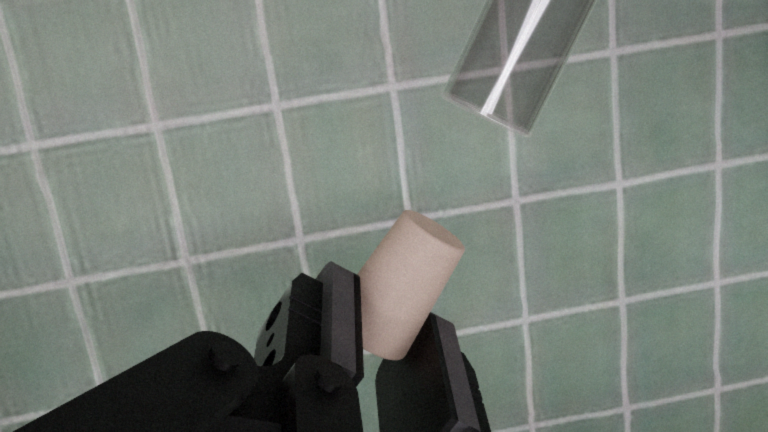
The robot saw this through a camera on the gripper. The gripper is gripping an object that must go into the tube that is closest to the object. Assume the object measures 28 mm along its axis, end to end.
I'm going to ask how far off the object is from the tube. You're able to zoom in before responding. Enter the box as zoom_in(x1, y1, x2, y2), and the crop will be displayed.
zoom_in(280, 50, 630, 400)
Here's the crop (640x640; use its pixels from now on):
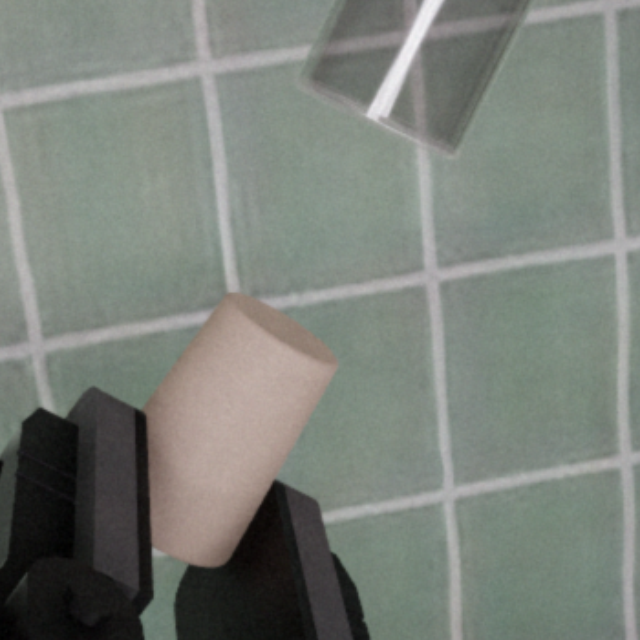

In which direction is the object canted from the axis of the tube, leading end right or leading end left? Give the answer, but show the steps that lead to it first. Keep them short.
Leading end at (283, 327)
20 mm back along its center line: (193, 466)
If it were straight, that would be at (211, 477)
The difference has a component of 20.8 px left
At about 8.5 px/mm, that's 20.8 / 8.5 = 2.4 mm
Its back end leans asin(2.4 / 20) = 7° that way, so its leading end points right
=> Right

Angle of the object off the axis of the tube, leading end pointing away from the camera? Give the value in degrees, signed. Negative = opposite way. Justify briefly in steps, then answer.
Leading end at (283, 327)
20 mm back along its center line: (193, 466)
If it were straight, that would be at (211, 477)
The difference has a component of 0.3 px away from the camera
At about 2.55 px/mm, that's 0.3 / 2.55 = 0.1 mm
Its back end leans asin(0.1 / 20) = 0° that way
=> 0
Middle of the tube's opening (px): (374, 122)
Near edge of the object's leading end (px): (278, 339)
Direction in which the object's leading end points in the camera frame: [0.52, -0.83, -0.21]
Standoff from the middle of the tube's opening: 25.5 mm
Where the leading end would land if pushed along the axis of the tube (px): (381, 124)
